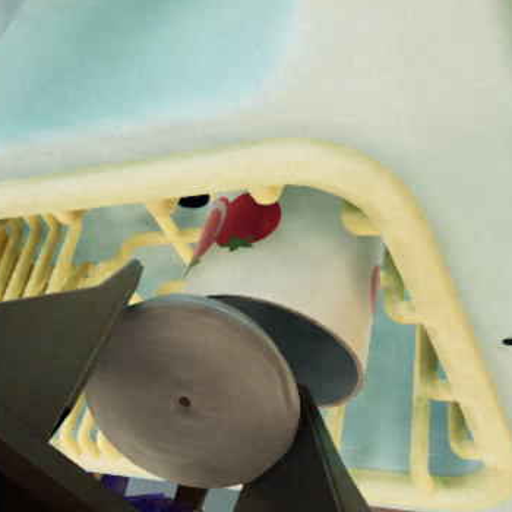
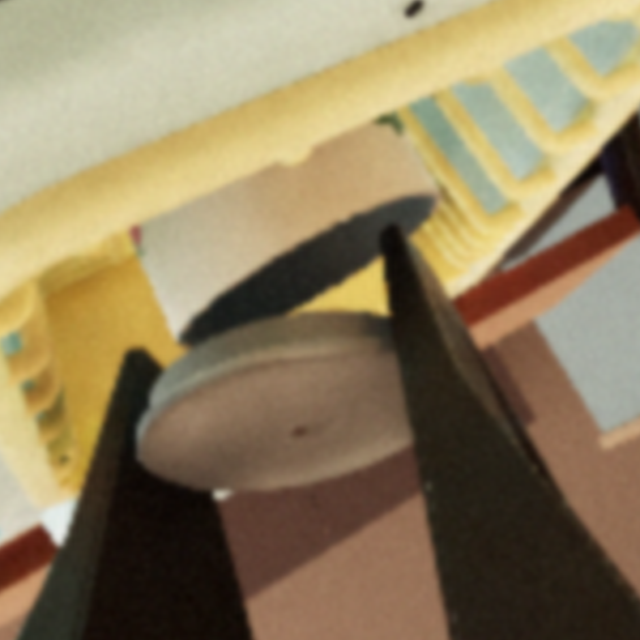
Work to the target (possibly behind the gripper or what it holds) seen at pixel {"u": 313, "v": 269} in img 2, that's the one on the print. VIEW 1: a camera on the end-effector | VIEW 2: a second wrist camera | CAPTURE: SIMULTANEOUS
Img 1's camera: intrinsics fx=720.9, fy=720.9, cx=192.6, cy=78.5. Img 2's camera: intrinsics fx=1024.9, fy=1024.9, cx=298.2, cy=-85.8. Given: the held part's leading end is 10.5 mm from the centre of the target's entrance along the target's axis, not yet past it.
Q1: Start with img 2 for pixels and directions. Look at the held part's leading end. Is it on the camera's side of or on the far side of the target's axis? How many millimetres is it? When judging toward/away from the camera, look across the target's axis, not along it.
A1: far side, 8.4 mm
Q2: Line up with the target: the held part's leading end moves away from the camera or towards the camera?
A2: towards
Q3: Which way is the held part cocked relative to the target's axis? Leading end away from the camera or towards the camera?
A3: away
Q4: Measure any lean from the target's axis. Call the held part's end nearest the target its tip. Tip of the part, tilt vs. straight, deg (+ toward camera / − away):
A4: -17°
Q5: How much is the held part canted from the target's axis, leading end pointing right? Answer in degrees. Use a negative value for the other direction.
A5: 15
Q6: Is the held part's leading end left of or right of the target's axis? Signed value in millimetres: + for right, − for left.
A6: -10.1
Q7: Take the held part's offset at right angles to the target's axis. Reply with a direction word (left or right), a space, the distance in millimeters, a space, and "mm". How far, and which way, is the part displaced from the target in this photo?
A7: left 10.1 mm
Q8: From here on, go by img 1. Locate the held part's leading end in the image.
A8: (194, 376)
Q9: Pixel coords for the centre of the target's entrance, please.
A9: (263, 354)
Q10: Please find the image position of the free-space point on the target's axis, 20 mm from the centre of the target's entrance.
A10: (241, 443)
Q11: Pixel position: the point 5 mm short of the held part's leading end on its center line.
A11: (188, 392)
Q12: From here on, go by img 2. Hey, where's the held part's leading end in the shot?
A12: (290, 378)
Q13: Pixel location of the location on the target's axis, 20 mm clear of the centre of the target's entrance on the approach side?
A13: (380, 400)
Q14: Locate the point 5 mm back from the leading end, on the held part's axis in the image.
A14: (296, 412)
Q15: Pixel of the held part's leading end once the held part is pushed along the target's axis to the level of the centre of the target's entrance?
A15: (258, 312)
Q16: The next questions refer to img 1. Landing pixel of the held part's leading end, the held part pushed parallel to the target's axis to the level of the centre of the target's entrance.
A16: (207, 333)
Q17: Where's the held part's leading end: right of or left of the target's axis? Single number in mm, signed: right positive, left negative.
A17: -13.1
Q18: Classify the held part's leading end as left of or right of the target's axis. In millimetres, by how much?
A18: left, 13.1 mm
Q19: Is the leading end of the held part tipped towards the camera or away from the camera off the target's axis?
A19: away
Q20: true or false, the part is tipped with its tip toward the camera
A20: false
